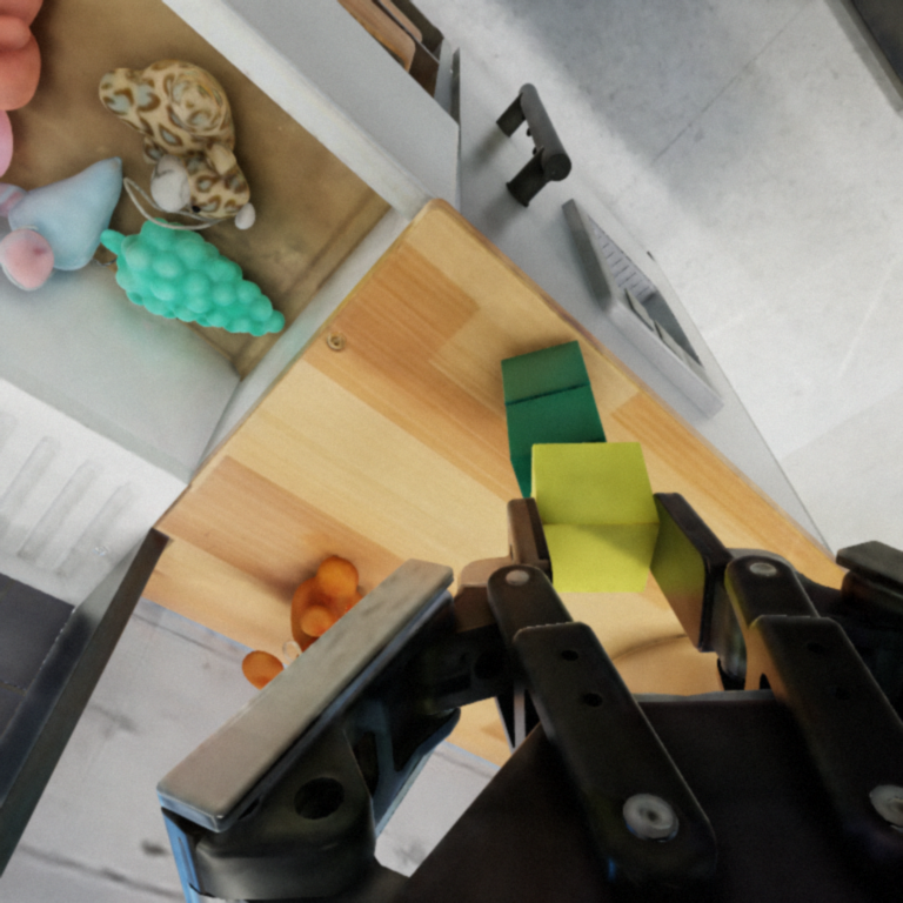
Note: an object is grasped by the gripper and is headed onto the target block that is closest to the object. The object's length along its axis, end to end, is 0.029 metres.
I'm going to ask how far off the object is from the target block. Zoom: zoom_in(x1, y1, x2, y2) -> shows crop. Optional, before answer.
zoom_in(460, 340, 750, 630)
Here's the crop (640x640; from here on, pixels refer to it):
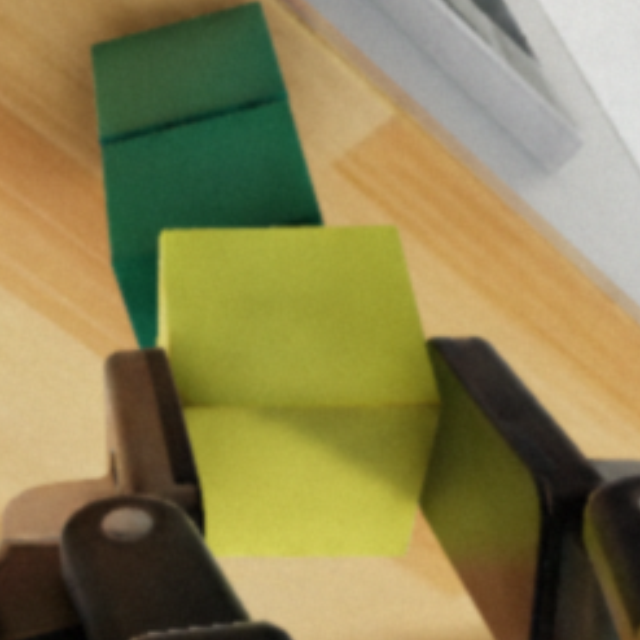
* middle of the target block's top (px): (236, 318)
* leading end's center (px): (270, 305)
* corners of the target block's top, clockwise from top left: (109, 264), (323, 213), (356, 368), (158, 411)
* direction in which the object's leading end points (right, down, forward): [0.04, -0.69, 0.73]
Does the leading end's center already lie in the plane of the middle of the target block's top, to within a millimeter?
no
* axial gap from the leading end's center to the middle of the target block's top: 9.4 mm
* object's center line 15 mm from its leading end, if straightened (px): (288, 385)
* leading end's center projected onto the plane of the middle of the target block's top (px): (260, 261)
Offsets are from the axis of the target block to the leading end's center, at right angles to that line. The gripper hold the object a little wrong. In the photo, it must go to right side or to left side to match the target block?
Left side
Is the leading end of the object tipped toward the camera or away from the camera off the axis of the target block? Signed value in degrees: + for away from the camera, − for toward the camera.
-4.5
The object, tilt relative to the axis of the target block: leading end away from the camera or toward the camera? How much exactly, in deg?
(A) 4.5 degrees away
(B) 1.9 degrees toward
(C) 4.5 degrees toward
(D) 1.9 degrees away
C
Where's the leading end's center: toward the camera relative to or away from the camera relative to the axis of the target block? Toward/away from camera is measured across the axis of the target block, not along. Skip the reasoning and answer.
toward
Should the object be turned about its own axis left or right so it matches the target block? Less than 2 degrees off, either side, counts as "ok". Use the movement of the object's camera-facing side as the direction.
left
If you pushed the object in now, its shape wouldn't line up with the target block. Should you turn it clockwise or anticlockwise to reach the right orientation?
Turn it anticlockwise.
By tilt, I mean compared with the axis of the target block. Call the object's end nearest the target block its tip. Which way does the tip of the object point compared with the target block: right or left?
Right
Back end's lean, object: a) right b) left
b
